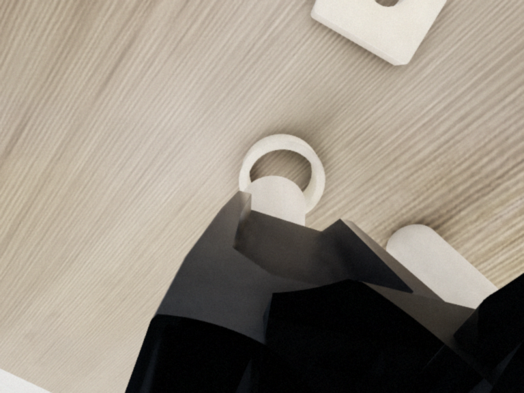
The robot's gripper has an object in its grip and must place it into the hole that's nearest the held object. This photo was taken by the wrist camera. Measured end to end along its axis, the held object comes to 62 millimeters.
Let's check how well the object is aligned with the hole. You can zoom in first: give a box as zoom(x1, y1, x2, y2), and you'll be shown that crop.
zoom(190, 120, 350, 280)
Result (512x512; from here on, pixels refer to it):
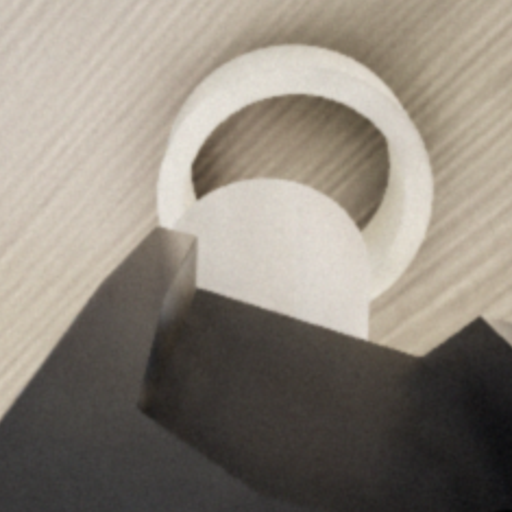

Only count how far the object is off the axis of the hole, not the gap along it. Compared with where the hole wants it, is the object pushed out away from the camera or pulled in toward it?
Pulled in

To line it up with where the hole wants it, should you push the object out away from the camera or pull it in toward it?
Push out

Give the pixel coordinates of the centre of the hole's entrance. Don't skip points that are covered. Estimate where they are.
(294, 203)

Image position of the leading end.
(264, 277)

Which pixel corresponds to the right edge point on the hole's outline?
(406, 193)

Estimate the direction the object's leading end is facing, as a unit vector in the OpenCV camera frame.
[0.00, -0.39, 0.92]

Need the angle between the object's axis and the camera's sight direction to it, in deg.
25°

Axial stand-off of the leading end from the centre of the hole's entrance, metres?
0.0304 m

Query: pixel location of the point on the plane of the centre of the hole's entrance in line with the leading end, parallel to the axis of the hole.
(260, 187)

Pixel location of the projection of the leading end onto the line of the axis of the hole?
(307, 297)

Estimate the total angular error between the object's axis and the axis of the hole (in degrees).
1°
